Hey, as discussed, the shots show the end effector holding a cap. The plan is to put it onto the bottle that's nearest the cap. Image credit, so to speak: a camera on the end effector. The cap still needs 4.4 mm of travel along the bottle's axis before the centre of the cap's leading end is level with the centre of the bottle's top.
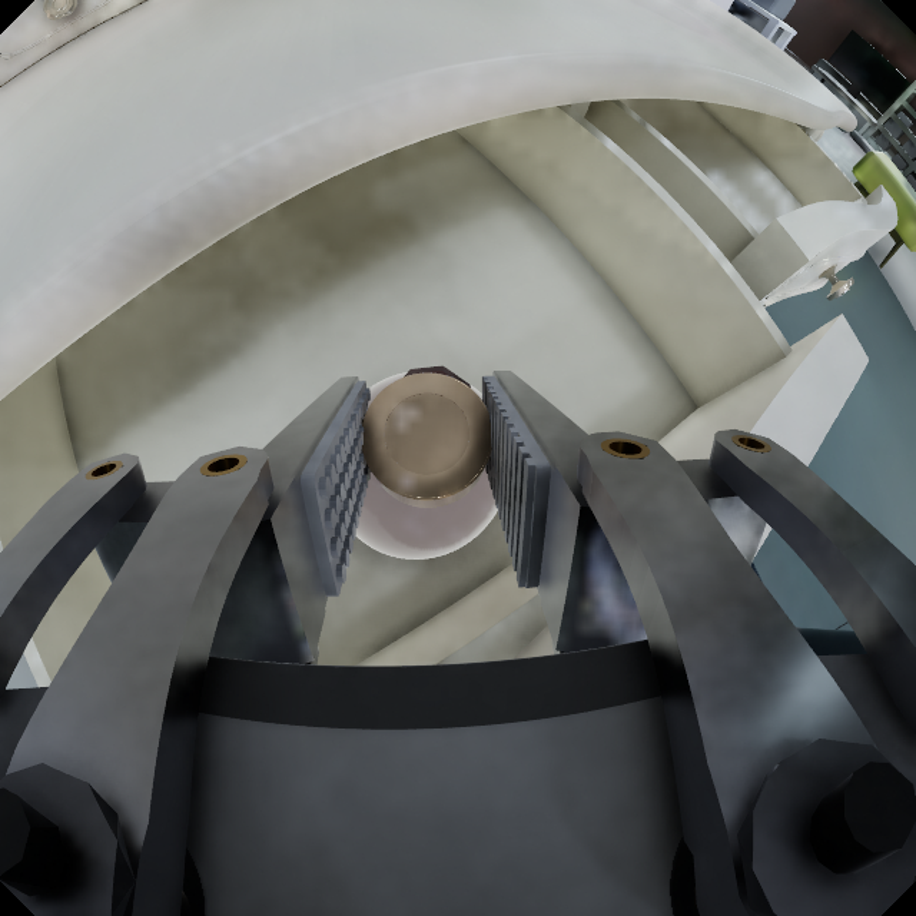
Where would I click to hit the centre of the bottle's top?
(432, 404)
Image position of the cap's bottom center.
(428, 449)
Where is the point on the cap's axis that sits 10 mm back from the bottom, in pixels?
(427, 438)
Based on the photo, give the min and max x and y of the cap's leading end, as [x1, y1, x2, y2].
[370, 395, 487, 508]
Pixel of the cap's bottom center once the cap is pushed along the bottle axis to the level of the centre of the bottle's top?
(427, 454)
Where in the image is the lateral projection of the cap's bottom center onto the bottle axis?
(433, 398)
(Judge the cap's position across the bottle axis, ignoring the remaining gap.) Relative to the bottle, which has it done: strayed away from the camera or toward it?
toward
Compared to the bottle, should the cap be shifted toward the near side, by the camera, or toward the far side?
Toward the far side, 13.6 mm.
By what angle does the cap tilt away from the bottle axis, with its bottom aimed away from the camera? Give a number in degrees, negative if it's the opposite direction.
1
